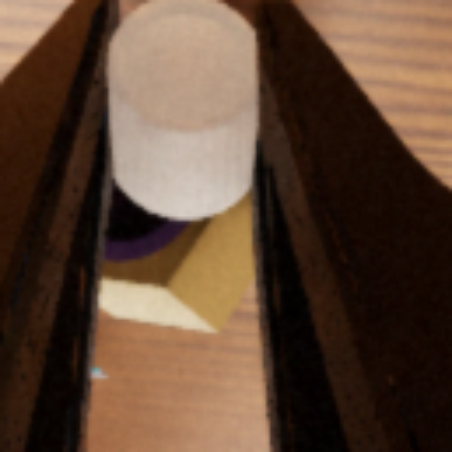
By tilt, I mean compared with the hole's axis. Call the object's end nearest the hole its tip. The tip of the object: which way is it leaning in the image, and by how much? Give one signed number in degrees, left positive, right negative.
16°
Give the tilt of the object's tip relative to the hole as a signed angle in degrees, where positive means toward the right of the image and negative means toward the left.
-16°
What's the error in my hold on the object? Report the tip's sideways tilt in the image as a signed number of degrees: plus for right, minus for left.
-16°
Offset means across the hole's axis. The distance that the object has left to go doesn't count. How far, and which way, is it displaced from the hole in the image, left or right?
11.8 mm right
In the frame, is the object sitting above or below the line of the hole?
Below
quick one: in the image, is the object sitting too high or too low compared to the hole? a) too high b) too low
b
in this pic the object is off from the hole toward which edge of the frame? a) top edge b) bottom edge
b
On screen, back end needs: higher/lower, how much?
Lower, 5°
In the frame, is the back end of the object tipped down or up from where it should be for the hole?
up
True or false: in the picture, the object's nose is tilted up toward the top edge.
False
